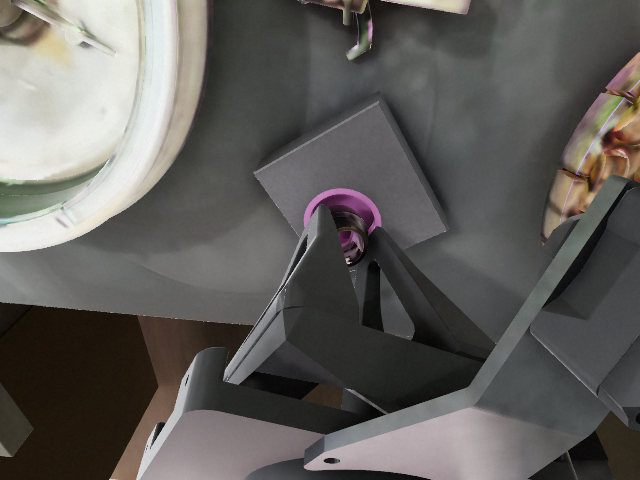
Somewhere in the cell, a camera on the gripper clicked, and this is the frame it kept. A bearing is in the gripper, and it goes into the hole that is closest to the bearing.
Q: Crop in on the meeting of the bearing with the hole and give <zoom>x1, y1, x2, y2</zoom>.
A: <zoom>260, 160, 390, 290</zoom>
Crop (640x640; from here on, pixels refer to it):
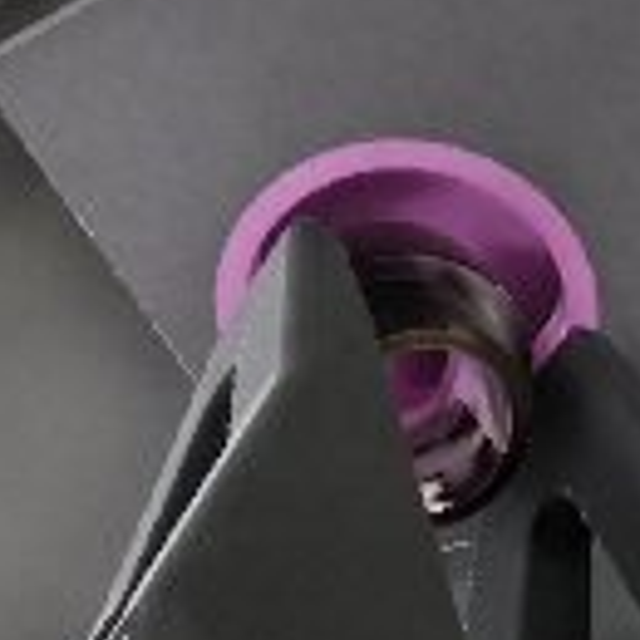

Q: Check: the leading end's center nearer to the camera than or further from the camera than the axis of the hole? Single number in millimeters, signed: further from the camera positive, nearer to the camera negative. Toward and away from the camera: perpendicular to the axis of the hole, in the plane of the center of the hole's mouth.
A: 1

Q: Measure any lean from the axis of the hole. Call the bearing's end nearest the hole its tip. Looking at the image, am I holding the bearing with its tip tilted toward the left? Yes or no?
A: Yes

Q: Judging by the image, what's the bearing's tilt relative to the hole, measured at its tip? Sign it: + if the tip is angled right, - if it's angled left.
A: -15°

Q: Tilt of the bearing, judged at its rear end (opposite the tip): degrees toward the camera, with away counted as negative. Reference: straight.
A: 12°

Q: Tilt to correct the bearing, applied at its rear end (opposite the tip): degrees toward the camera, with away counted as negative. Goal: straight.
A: -12°
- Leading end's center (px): (376,349)
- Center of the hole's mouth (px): (404,314)
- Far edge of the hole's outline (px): (382,447)
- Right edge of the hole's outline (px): (565,339)
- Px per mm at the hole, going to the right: 10.9
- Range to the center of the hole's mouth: 19.9 cm
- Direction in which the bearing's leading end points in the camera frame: [-0.17, -0.37, 0.91]
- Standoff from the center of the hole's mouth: 6 mm
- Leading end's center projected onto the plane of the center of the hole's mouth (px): (382,315)
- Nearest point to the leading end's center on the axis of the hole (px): (399,348)
